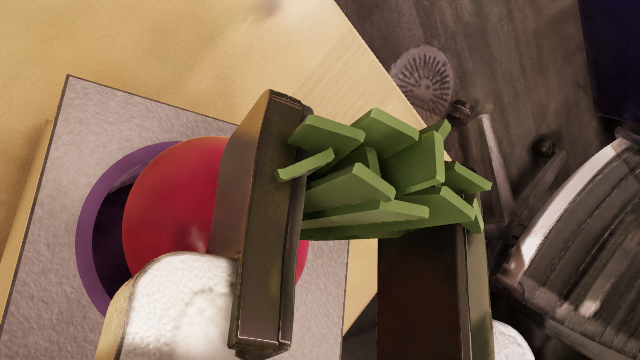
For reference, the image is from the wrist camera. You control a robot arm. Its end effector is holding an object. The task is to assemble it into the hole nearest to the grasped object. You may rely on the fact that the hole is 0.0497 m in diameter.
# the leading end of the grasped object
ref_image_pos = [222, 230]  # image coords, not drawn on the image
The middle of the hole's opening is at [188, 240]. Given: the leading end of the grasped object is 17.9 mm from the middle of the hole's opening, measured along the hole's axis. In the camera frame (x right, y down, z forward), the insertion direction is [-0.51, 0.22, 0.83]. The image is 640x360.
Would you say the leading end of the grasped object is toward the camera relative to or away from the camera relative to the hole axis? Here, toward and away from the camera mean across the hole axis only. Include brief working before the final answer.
Leading end at [222, 230], hole at [188, 240]
Gap along the axis ≈ 17.9 mm
Pushed straight in, it lands at [200, 239]
Its miss has a component of 11.2 px away from the camera
Scale that way ≈ 3.51 px/mm
Offset = 11.2 / 3.51 = 3.2 mm
Final answer: away
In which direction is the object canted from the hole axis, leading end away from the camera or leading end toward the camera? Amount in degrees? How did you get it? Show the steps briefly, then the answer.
If it were straight, the object would be seen about 22° from end-on
It's seen about 21° from end-on
Its rear end leans 22 - 21 = 1° toward the camera, so its leading end points away from the camera
Final answer: away, 1 deg
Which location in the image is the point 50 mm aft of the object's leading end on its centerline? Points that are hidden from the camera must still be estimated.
[324, 193]
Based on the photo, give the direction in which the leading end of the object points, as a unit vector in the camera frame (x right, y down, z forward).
[-0.50, 0.21, 0.84]
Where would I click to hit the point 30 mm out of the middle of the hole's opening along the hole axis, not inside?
[228, 224]
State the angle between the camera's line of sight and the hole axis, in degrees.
18 deg
